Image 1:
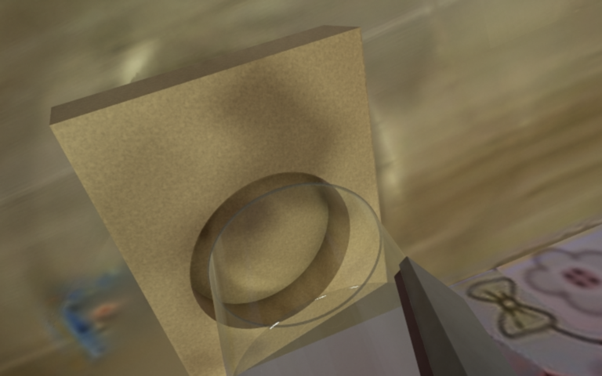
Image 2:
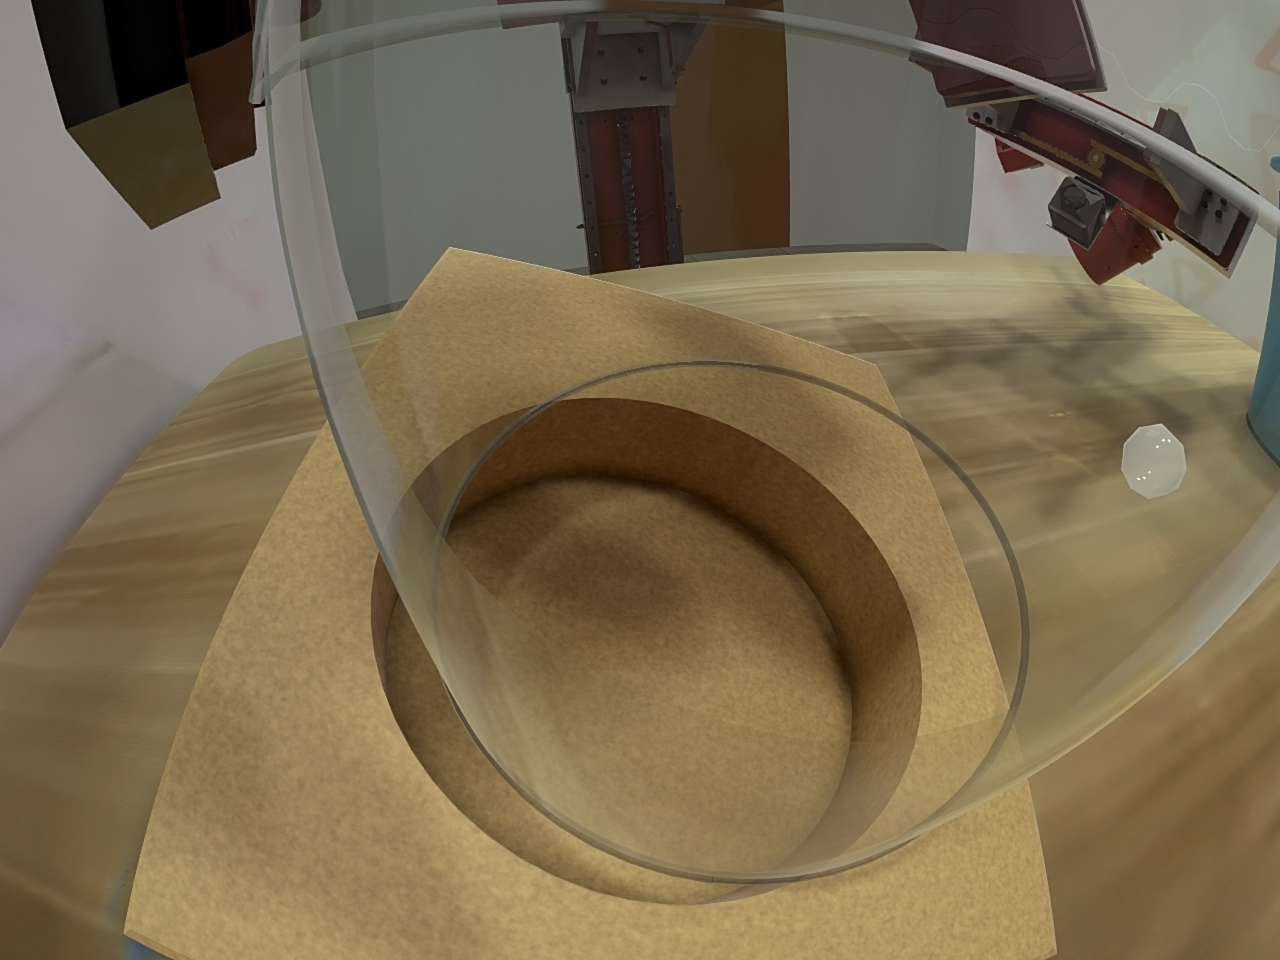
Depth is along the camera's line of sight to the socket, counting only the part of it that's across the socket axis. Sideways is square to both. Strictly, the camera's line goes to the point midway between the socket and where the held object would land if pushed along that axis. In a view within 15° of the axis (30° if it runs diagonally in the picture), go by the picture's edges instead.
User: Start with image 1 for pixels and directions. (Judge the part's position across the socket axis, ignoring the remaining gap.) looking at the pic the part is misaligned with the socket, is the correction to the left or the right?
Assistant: to the left
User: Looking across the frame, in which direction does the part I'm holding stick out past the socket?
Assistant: To the right.
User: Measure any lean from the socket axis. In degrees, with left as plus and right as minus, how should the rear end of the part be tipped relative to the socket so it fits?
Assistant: -14°
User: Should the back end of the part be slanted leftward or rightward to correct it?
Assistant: It should be slanted rightward.
